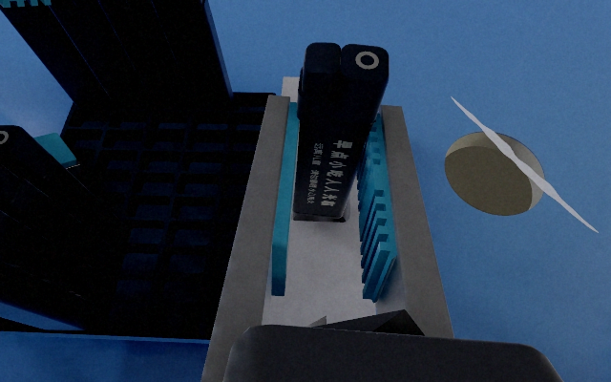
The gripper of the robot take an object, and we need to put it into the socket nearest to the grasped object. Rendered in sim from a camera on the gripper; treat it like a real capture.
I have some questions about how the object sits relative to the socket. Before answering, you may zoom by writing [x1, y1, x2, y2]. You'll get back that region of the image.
[220, 120, 420, 320]
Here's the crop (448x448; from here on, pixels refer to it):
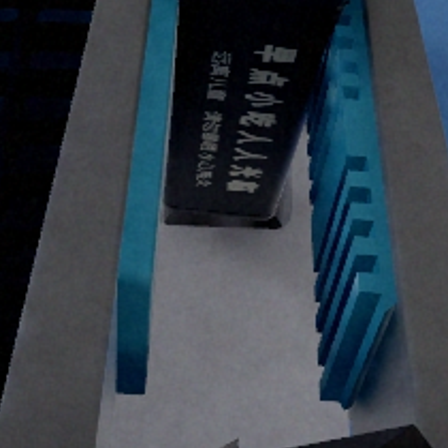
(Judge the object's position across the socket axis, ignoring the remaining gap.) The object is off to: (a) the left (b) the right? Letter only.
a
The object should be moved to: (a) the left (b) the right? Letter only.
b
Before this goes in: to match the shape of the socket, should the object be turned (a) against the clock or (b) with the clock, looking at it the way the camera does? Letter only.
a
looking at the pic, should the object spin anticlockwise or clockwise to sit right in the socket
anticlockwise
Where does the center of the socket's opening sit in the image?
x=223, y=188
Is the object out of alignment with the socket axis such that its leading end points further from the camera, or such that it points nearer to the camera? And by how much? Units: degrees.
1° further
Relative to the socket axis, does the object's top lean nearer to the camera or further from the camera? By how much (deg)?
1° nearer
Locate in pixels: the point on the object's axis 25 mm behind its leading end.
x=232, y=120
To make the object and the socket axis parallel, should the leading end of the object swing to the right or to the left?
right
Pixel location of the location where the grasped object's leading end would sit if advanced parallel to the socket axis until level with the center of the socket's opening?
x=219, y=197
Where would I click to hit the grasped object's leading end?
x=219, y=189
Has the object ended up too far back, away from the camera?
No
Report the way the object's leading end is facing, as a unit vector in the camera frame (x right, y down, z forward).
[-0.05, 0.44, 0.89]
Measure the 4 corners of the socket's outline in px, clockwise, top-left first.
x=158, y=148, x=291, y=152, x=292, y=229, x=152, y=224
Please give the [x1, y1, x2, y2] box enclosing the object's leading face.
[159, 155, 277, 224]
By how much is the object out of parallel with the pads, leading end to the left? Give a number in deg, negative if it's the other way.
0
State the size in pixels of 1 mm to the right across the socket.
5.5
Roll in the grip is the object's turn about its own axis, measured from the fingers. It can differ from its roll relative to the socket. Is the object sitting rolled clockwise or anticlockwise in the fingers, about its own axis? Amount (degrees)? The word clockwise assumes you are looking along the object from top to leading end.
1° clockwise
